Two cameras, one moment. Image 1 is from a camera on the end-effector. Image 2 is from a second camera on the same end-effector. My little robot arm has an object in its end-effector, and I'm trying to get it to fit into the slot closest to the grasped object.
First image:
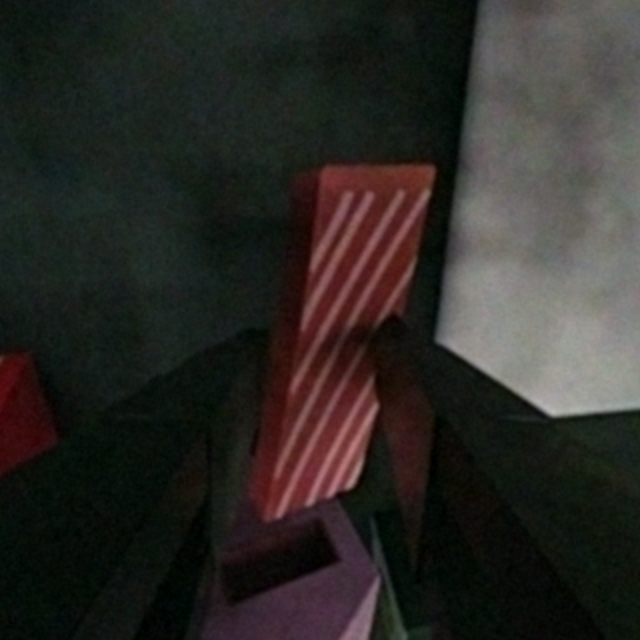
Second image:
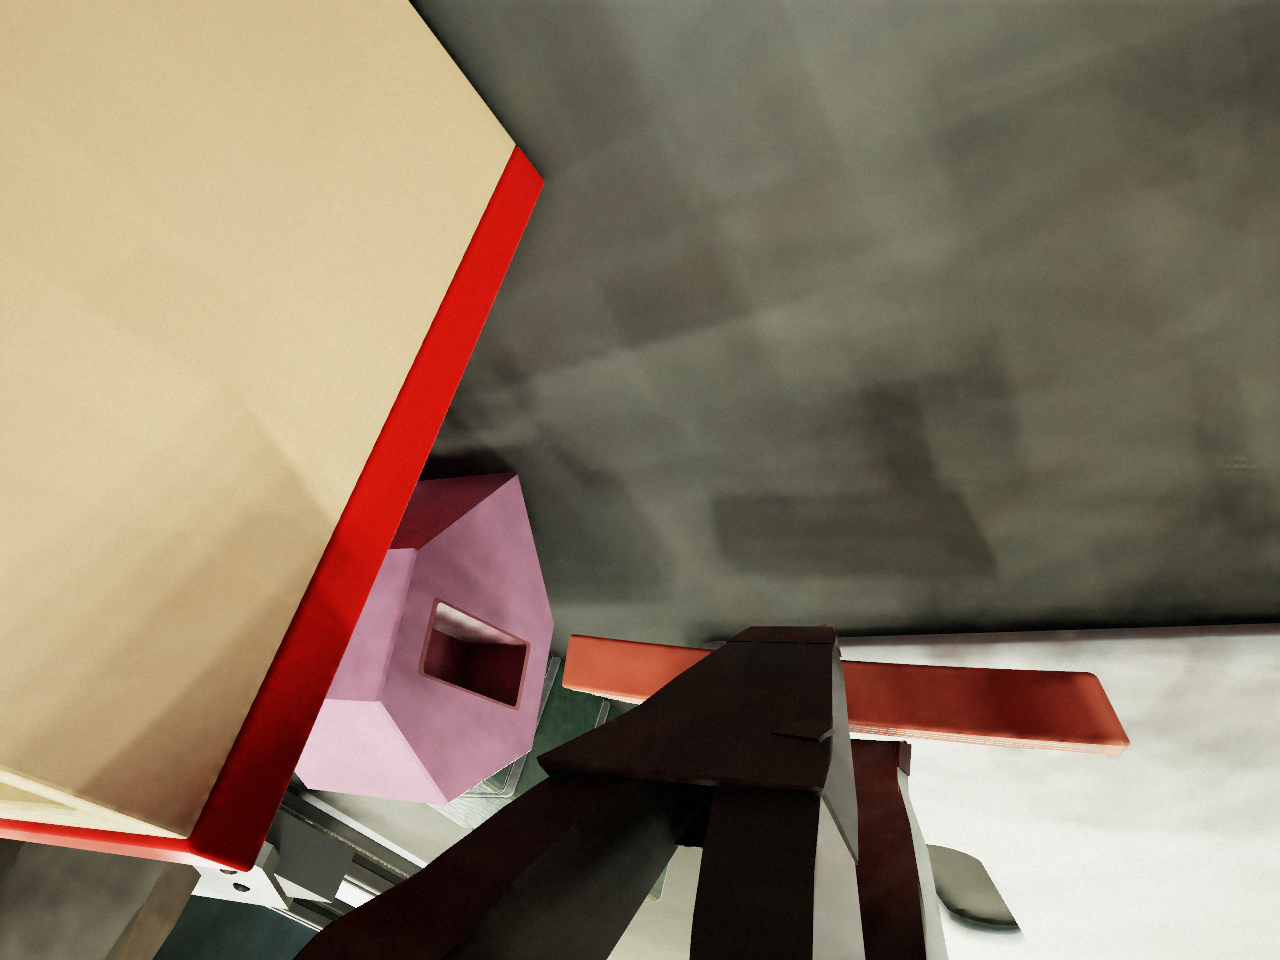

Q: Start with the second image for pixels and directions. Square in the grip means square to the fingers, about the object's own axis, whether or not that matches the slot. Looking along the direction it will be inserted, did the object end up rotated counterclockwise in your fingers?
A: Yes

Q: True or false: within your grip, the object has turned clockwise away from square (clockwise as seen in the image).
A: False

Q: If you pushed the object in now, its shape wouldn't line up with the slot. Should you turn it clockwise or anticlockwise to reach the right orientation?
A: Turn it clockwise.

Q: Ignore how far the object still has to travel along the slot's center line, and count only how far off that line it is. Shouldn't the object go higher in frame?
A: Yes

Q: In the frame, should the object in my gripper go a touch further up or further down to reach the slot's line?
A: up

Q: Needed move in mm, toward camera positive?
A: 4.4 mm

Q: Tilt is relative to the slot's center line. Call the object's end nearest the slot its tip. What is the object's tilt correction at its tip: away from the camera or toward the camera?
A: The tip needs 2° away from the camera.

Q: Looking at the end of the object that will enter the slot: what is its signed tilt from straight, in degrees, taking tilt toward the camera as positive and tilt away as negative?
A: 2°

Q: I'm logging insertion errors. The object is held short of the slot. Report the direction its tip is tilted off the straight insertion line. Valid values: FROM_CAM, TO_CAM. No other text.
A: TO_CAM

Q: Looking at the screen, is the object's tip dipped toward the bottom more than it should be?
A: No
